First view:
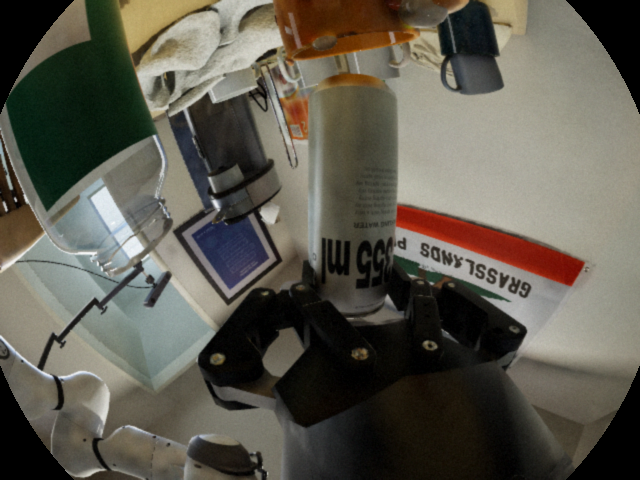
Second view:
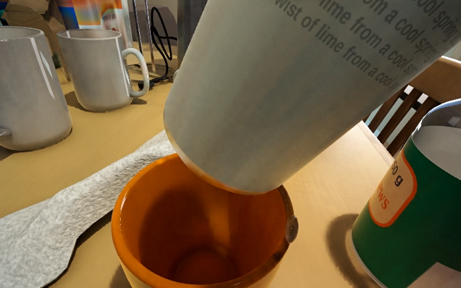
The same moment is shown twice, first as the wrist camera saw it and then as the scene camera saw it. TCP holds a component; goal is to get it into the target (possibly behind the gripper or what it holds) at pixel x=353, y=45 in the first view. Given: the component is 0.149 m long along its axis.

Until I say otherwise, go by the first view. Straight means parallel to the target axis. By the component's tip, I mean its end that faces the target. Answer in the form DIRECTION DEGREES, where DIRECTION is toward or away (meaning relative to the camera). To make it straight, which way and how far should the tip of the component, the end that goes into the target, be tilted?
toward 25
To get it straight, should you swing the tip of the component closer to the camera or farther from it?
closer
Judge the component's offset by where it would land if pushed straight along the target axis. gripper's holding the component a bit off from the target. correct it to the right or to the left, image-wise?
to the right
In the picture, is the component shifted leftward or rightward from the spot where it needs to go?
It's shifted leftward.
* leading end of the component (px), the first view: (352, 86)
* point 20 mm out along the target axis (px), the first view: (360, 72)
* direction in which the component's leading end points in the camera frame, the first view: [0.00, -0.97, -0.25]
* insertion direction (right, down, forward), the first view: [-0.26, -0.77, -0.58]
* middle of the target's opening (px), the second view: (207, 198)
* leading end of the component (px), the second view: (221, 145)
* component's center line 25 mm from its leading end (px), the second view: (252, 104)
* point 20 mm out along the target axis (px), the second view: (208, 167)
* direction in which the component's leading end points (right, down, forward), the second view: [-0.49, 0.62, 0.61]
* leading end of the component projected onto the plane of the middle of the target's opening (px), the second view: (218, 190)
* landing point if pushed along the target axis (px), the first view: (342, 47)
